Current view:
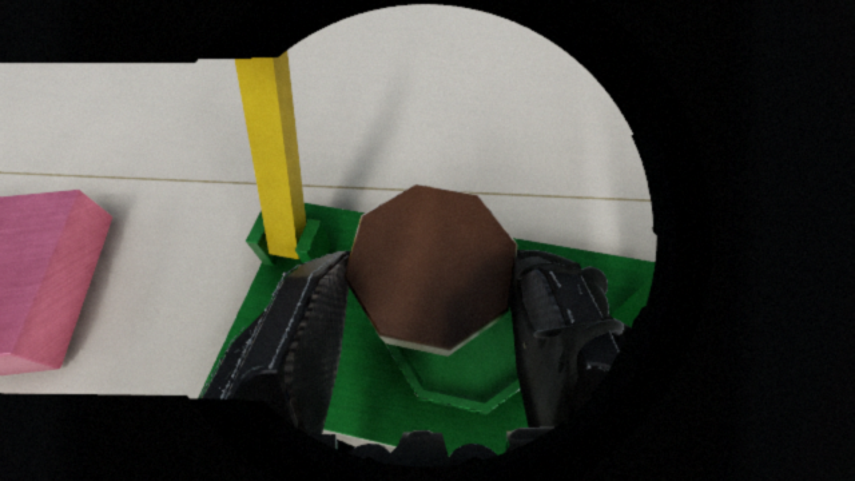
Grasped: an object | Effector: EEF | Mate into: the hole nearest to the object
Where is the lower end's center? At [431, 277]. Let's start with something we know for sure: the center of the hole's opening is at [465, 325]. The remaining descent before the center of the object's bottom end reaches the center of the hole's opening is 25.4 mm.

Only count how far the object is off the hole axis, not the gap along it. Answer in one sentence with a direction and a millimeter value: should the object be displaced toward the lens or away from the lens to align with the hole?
It should be displaced 5 mm toward the lens.
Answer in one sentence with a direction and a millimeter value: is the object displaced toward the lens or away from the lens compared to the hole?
It is displaced 5 mm away from the lens.
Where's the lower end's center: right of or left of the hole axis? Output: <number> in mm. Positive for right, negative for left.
-13
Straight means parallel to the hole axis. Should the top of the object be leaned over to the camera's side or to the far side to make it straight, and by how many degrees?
To the far side, 10 degrees.
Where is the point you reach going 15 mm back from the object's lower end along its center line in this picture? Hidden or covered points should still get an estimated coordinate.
[431, 263]
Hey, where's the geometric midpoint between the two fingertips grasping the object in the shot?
[431, 257]
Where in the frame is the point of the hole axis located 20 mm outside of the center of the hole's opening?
[470, 304]
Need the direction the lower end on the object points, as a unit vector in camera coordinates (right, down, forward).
[0.01, 0.35, 0.94]
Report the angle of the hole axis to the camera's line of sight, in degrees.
19°
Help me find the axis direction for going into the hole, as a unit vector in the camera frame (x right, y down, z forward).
[0.01, 0.51, 0.86]
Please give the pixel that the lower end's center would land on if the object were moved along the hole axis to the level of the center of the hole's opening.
[431, 307]
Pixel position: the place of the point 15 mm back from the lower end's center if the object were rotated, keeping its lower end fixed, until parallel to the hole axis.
[431, 254]
